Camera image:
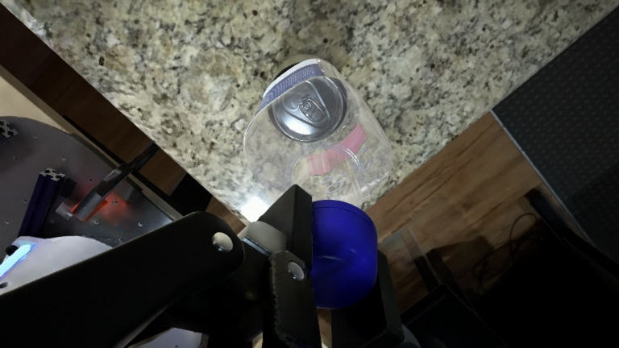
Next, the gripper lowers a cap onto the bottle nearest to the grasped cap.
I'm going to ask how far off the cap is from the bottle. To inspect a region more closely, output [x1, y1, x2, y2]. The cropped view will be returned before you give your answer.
[250, 90, 470, 310]
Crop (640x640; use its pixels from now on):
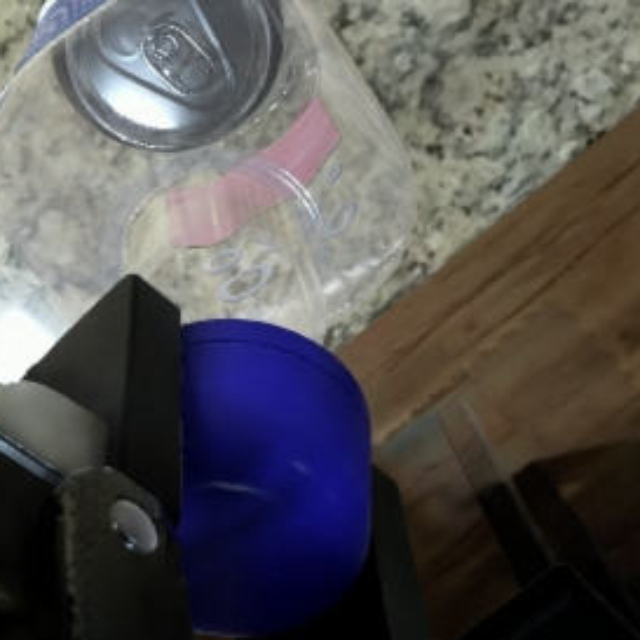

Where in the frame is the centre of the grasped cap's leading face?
(235, 423)

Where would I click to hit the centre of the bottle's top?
(224, 321)

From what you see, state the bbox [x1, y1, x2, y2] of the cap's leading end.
[105, 316, 370, 518]

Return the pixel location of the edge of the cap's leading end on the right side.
(370, 416)

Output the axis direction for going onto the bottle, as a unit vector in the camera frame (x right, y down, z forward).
[-0.03, -0.34, 0.94]

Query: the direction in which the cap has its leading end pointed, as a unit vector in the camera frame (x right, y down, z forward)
[0.11, -0.54, 0.83]

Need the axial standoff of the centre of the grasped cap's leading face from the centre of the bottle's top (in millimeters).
12

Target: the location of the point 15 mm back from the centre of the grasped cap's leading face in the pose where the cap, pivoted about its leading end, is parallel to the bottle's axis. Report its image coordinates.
(248, 494)

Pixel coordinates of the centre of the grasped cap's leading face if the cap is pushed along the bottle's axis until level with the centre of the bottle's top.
(227, 377)

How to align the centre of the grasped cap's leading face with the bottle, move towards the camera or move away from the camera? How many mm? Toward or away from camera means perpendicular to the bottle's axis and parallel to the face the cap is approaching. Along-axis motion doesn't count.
8 mm towards

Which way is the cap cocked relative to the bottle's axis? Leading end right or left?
right

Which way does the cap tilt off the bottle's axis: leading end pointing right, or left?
right

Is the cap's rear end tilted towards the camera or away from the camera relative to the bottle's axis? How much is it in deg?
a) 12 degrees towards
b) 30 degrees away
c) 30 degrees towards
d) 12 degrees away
d
